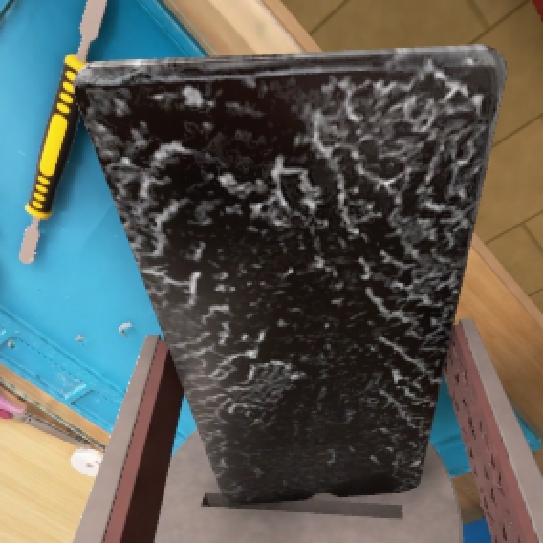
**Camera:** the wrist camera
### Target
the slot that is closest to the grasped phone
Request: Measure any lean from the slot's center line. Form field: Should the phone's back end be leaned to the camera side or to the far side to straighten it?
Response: The back end should be leaned 5° to the far side.
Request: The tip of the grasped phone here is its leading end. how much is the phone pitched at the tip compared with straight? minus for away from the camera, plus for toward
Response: -5°
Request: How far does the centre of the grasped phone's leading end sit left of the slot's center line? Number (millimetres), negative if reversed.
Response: -8.4
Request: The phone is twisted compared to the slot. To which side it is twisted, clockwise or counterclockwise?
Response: Counterclockwise
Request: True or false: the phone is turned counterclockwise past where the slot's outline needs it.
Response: True
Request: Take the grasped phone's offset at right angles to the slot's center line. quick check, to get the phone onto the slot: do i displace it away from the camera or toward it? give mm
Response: toward the camera, 1.9 mm
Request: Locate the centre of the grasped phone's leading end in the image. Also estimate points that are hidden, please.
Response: (322, 496)
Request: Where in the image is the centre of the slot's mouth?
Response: (301, 505)
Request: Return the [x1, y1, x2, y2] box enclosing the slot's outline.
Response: [201, 492, 403, 519]
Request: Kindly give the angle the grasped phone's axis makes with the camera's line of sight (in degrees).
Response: 24°
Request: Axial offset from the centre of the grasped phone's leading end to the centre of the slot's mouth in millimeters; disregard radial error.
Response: 0.9 mm
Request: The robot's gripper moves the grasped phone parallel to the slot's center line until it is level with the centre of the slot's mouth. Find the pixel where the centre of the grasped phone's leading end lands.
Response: (322, 497)
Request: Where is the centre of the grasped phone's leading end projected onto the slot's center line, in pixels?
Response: (301, 504)
